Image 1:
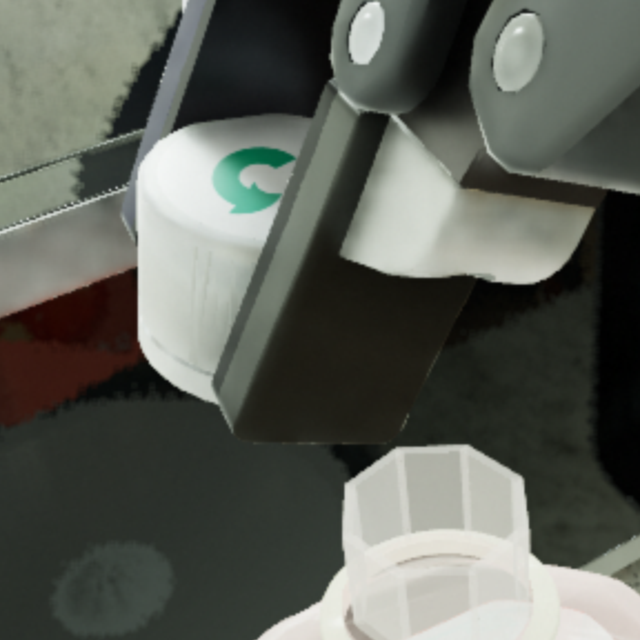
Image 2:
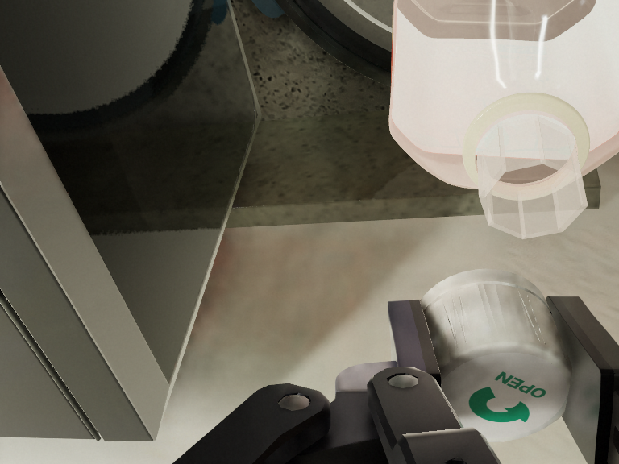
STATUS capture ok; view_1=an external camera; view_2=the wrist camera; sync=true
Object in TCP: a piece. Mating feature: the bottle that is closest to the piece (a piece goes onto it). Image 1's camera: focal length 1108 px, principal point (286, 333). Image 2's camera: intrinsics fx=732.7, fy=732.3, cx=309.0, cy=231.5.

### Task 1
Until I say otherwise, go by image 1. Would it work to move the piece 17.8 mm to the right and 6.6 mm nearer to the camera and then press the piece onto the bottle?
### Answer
No. Tilt the piece's tail end 9° to the left and 4° further from the camera, pivoting on its leading end. Then make that move, and push it straight on.
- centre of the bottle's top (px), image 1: (433, 507)
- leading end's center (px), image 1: (270, 332)
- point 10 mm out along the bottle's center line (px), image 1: (429, 449)
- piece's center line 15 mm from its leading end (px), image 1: (274, 230)
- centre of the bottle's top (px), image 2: (533, 201)
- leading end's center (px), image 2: (478, 320)
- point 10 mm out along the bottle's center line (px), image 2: (536, 229)
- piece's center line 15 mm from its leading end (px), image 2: (489, 368)
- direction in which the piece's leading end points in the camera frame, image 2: [0.02, -0.58, 0.81]
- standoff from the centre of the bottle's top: 26.0 mm
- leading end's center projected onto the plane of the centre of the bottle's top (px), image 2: (475, 242)
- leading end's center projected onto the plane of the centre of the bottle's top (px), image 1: (296, 487)
